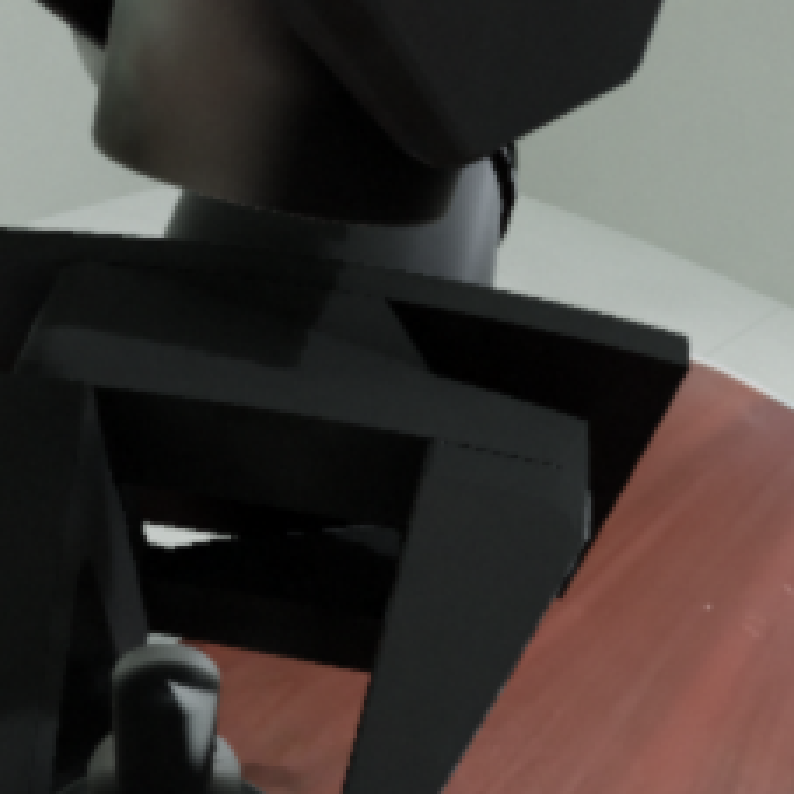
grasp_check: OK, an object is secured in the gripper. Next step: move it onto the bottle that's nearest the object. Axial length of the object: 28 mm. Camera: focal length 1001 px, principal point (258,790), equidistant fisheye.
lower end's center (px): (270,170)
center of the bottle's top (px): (165,678)
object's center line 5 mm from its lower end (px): (290,90)
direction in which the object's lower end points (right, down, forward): [-0.21, 0.65, 0.73]
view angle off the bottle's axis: 46°
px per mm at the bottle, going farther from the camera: 8.5
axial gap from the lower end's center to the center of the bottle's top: 42.0 mm
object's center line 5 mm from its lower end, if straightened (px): (277,89)

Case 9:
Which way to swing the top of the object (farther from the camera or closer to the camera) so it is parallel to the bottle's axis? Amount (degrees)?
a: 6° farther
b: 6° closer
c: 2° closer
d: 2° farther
c

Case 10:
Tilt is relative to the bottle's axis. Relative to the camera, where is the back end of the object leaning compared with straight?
Away from the camera

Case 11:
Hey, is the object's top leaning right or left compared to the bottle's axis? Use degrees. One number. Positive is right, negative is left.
8

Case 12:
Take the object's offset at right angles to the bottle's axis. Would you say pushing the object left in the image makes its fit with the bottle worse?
No

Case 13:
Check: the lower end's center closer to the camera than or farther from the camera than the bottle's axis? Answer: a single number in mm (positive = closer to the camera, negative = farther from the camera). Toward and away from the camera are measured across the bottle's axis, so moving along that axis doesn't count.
0.5
